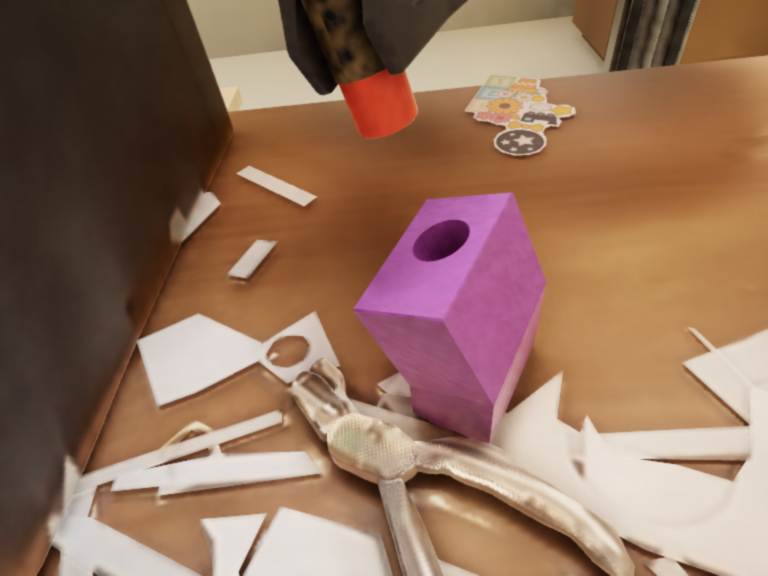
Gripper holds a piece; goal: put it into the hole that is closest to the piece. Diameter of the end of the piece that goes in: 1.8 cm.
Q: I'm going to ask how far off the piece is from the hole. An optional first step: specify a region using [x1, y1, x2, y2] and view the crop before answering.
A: [180, 0, 610, 430]
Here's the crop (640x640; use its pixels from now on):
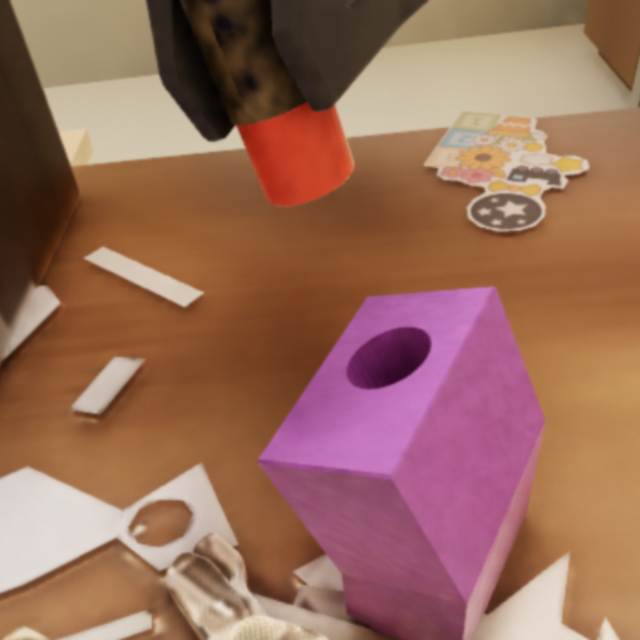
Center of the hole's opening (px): [387, 357]
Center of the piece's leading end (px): [311, 184]
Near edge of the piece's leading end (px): [319, 199]
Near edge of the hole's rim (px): [399, 381]
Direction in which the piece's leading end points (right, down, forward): [0.35, 0.73, 0.59]
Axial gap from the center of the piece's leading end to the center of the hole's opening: 37.5 mm
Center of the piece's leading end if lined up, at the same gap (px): [305, 199]
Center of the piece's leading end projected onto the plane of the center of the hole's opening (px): [390, 341]

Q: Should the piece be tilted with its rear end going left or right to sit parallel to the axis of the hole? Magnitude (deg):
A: 7 degrees left

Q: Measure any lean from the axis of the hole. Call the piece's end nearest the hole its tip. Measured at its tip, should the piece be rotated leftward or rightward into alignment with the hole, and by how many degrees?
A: Rightward, 7°

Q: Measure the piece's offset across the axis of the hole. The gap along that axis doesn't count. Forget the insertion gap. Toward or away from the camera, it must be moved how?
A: Toward the camera

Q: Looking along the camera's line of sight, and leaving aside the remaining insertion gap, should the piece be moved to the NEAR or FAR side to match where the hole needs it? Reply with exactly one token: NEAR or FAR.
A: NEAR
